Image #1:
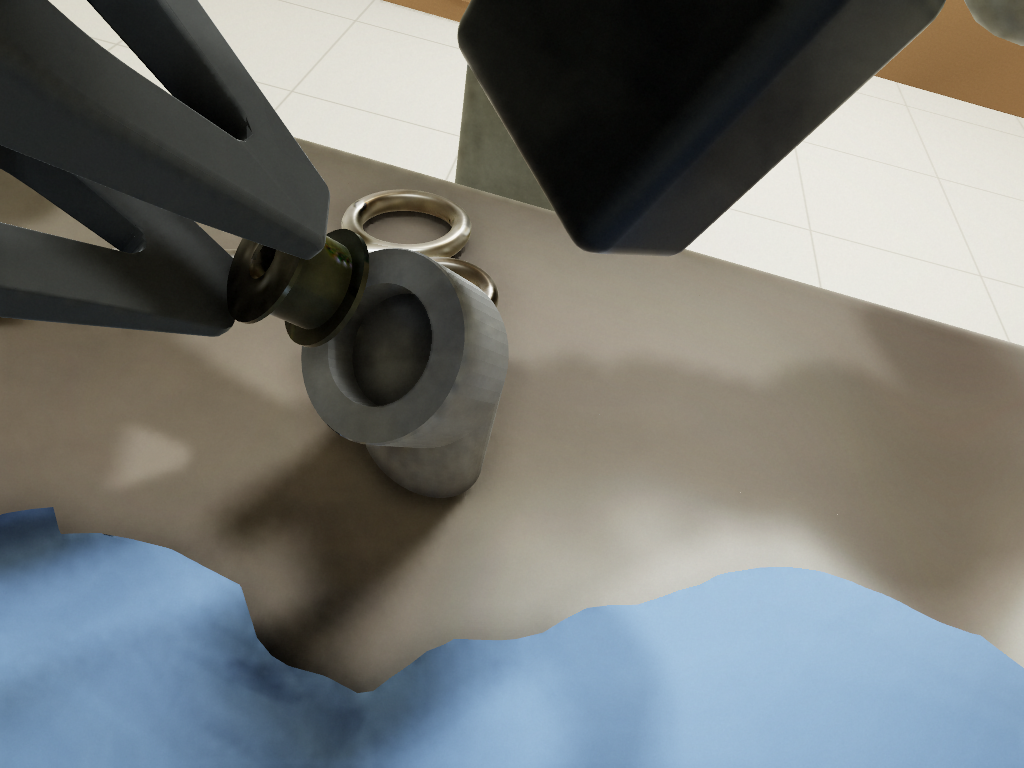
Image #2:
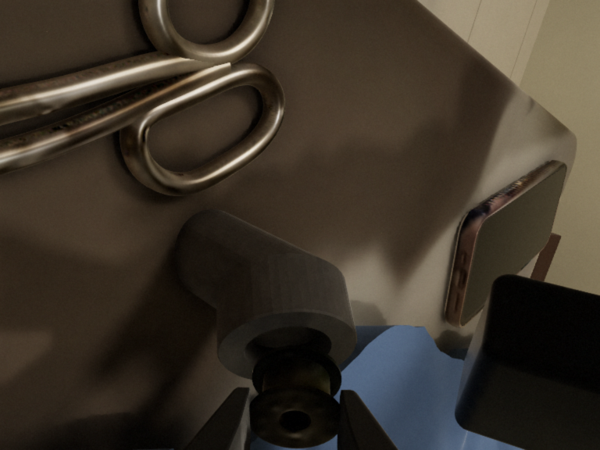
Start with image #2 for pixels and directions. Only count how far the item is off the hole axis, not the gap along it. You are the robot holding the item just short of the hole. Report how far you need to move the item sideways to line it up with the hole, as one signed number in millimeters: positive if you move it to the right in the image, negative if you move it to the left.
-1 mm
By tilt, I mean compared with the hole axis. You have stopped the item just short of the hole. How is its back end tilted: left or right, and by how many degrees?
Left, 7.2°
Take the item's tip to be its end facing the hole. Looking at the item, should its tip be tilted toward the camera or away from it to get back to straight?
toward
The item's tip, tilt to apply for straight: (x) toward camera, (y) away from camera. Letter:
x
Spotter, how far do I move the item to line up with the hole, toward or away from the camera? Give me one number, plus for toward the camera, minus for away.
-8 mm
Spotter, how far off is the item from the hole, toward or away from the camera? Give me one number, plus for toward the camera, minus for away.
+8 mm
